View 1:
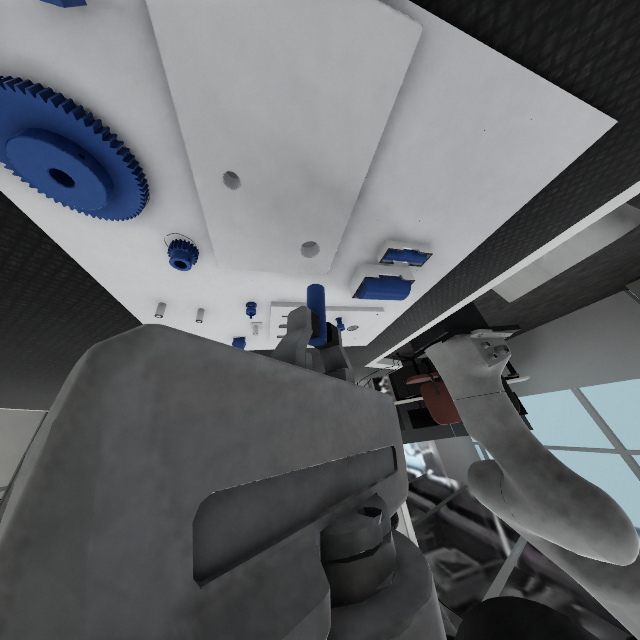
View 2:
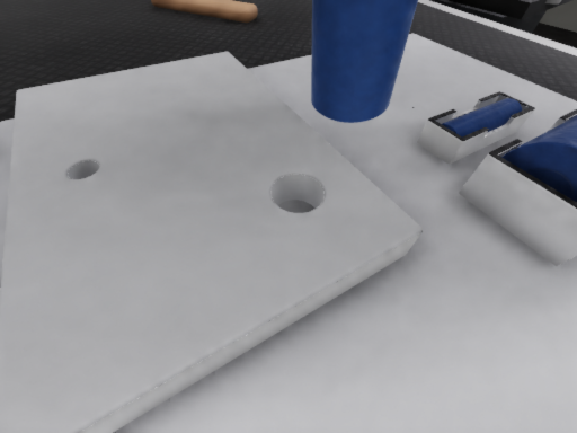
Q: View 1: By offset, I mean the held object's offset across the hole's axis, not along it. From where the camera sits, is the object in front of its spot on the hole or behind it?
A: behind

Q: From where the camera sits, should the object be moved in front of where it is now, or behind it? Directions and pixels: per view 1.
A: in front

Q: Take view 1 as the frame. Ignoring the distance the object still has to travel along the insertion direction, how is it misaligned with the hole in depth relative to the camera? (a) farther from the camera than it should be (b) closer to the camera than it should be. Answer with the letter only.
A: a

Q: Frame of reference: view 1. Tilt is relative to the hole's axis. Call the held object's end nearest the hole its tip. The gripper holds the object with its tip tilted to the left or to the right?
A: The tip is tilted to the right.

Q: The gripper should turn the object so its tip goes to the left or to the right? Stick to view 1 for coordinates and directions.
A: So the tip goes to the left.
